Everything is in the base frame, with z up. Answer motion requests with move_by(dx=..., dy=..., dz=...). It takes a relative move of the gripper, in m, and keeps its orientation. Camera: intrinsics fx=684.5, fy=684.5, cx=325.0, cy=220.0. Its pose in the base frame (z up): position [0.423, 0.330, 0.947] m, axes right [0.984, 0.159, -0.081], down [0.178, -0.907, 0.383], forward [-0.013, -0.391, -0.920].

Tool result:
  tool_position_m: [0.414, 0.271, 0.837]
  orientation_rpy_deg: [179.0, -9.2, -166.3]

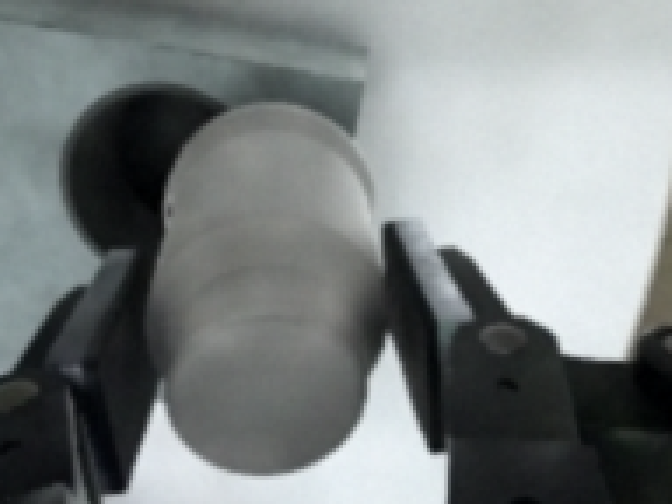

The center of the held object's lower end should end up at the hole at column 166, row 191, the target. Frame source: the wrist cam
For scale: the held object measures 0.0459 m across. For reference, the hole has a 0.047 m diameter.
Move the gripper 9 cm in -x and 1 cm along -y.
move_by(dx=-0.090, dy=-0.010, dz=0.000)

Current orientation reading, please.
[179.0, -9.2, -166.3]
